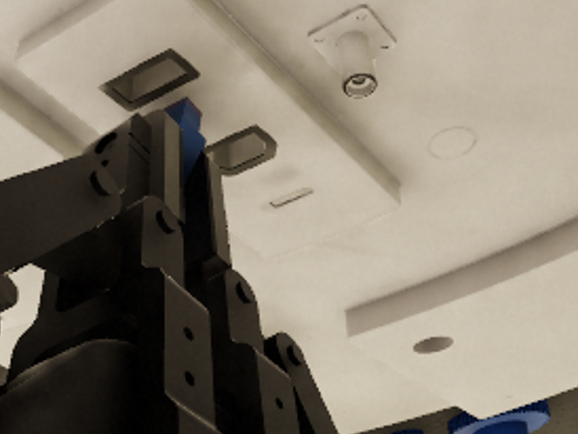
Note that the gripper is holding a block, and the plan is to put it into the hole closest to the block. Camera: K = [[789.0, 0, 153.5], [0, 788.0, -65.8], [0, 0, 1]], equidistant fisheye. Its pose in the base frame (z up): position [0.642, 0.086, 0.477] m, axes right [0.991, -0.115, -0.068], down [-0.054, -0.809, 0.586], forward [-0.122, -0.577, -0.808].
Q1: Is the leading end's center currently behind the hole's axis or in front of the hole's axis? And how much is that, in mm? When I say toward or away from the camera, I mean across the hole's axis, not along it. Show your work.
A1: Leading end at [166, 119], hole at [149, 81]
Gap along the axis ≈ 4.2 mm
Pushed straight in, it lands at [167, 107]
Its miss has a component of 24.1 px away from the viewer
Scale that way ≈ 2.61 px/mm
Offset = 24.1 / 2.61 = 9.2 mm
Answer: behind, 9.2 mm
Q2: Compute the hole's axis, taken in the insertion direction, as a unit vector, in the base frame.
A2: [0.00, 0.00, -1.00]
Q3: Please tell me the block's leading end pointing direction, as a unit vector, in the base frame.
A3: [0.06, -0.15, -0.99]
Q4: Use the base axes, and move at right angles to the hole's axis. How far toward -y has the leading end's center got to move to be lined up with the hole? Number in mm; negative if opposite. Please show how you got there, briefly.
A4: Move to the right ≈ -5.1 mm, along [0.99, -0.17, 0.00]
Move away from the viewer ≈ -9.2 mm, along [-0.17, -0.99, 0.00]
y: -5.1 × -0.17 + -9.2 × -0.99 = 10.0 mm
Answer: -10.0
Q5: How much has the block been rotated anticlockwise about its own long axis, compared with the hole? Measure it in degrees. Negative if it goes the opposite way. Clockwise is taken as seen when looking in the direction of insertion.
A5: 0
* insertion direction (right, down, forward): [0.07, -0.59, 0.81]
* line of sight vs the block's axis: 42°
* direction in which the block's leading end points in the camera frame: [0.14, -0.46, 0.88]
